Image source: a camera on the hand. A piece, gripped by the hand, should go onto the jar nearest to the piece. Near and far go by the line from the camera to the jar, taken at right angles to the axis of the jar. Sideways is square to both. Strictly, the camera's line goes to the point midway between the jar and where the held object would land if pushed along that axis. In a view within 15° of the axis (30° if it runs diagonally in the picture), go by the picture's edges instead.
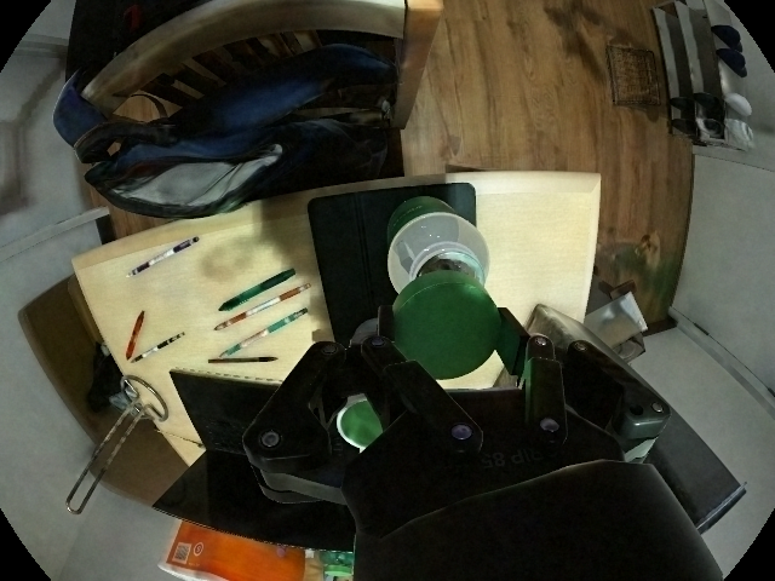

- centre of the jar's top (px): (450, 286)
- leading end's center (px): (442, 320)
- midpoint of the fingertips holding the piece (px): (444, 317)
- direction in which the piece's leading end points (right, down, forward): [0.01, -0.37, 0.93]
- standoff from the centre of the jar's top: 32.8 mm
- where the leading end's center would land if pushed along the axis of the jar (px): (434, 295)
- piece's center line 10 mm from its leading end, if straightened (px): (445, 329)
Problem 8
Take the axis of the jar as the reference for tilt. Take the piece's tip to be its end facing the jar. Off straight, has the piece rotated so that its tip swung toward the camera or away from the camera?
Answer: Away from the camera
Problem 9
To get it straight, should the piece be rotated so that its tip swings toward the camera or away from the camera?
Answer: Toward the camera
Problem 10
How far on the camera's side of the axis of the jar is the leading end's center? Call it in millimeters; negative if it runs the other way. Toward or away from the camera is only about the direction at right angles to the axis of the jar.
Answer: -1.2
